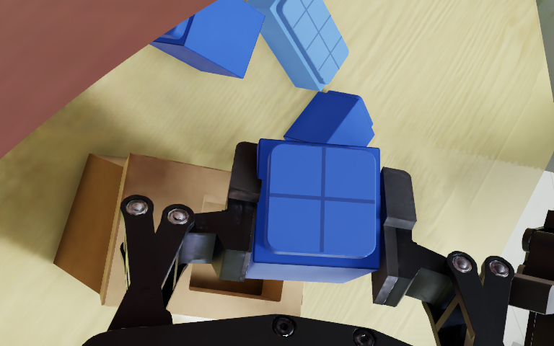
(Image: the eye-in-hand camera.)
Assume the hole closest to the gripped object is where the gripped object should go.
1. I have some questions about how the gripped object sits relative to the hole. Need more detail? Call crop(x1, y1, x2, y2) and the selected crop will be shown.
crop(130, 76, 400, 346)
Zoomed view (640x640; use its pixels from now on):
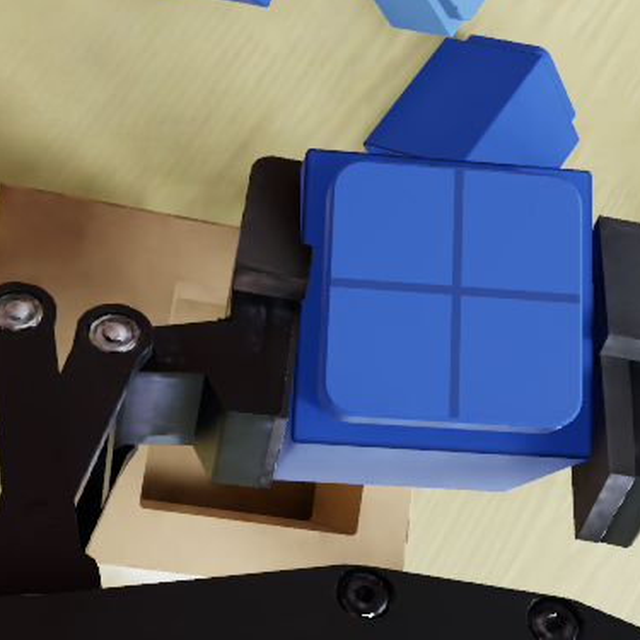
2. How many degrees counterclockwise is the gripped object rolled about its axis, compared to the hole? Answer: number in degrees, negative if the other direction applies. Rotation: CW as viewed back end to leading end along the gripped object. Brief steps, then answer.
Across its leading end, its midline runs from [270, 355] to [510, 370]
Matched to the hole, that would run from [271, 346] to [509, 380]
So it's rolled about 4° counterclockwise
So: +4
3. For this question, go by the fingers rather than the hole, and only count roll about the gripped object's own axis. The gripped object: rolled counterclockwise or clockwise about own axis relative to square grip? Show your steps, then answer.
Across its leading end, its midline runs from [270, 355] to [510, 370]
Square in the fingers, that would run from [271, 343] to [509, 383]
So it's rolled about 6° counterclockwise
So: Counterclockwise
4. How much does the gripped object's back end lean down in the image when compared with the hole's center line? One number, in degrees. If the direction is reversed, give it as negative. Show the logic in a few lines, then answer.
Leading end at [391, 363]
30 mm back along its center line: [433, 316]
If it were straight, that would be at [478, 358]
The difference has a component of 41.3 px up in the image
At about 9.09 px/mm, that's 41.3 / 9.09 = 4.5 mm
Its back end leans asin(4.5 / 30) = 9° that way, so its leading end points down in the image
So: -9
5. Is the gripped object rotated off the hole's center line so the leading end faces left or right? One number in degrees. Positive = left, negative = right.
-10
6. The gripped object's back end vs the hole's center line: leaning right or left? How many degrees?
Left, 10°
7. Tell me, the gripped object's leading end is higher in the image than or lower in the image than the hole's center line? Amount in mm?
Higher, 6.4 mm
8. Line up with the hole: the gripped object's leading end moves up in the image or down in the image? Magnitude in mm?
Down, 6.4 mm
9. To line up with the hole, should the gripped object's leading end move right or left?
Left
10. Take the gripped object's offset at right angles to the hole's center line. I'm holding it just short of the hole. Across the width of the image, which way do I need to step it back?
To the left.
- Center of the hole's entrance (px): [267, 409]
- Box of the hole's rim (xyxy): [138, 280, 387, 536]
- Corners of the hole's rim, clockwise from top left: [175, 280], [387, 318], [356, 536], [138, 507]
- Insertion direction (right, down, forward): [-0.29, 0.11, 0.95]
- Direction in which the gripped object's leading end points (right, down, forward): [-0.12, 0.26, 0.96]
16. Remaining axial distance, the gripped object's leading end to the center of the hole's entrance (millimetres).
Hard to tell from nearly end-on: probably 22 to 45 mm. A look from the side would help.
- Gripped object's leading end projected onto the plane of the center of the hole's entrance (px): [320, 367]
